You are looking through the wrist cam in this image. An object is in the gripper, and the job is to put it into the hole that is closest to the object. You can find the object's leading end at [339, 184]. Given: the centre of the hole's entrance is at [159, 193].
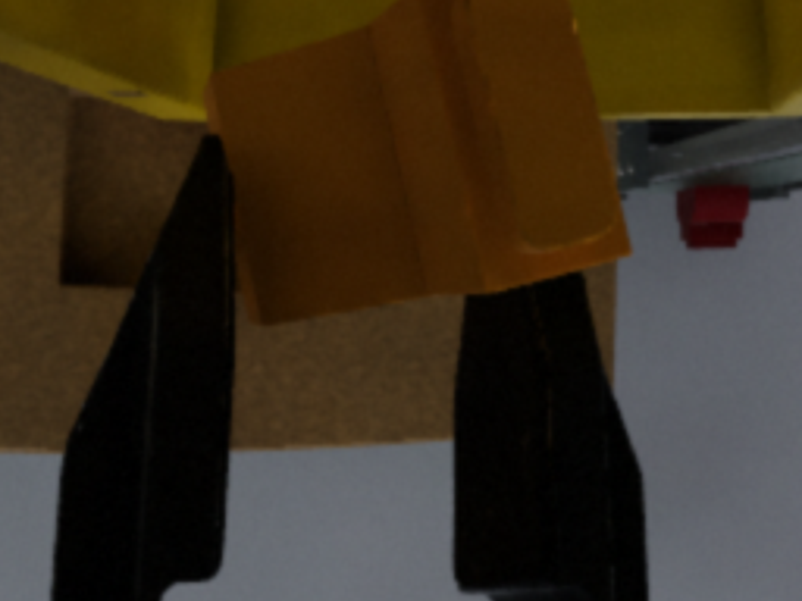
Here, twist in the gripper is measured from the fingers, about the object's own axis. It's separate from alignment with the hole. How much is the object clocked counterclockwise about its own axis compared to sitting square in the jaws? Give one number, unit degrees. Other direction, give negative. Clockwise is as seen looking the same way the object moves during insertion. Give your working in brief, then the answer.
Across its leading end, its midline runs from [315, 71] to [364, 299]
Square in the fingers, that would run from [348, 70] to [330, 301]
So it's rolled about 17° counterclockwise
So: 17

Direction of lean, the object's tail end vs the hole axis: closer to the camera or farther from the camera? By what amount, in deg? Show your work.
If it were straight, the object would be seen about 26° from end-on
It's seen about 14° from end-on
Its tail end leans 26 - 14 = 12° closer to the camera, so its leading end points farther from the camera
So: closer, 12°

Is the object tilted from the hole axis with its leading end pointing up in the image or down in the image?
down

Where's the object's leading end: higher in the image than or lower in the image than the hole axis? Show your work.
Leading end at [339, 184], hole at [159, 193]
Gap along the axis ≈ 69.8 mm
Pushed straight in, it lands at [174, 198]
Its miss has a component of 6.0 px down in the image
Scale that way ≈ 5.37 px/mm
Offset = 6.0 / 5.37 = 1.1 mm
So: lower

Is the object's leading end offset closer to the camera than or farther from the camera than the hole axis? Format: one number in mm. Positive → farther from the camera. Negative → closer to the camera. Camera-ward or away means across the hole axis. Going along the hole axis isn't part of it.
2.8

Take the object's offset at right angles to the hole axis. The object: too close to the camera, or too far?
Too far

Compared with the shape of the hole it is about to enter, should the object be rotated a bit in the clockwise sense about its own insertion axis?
Yes

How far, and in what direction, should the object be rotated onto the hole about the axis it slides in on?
13 degrees clockwise

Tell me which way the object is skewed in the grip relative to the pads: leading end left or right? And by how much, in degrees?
right, 1°
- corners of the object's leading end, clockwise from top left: [201, 91], [424, 51], [474, 273], [249, 325]
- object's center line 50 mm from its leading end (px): [464, 121]
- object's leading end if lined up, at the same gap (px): [319, 177]
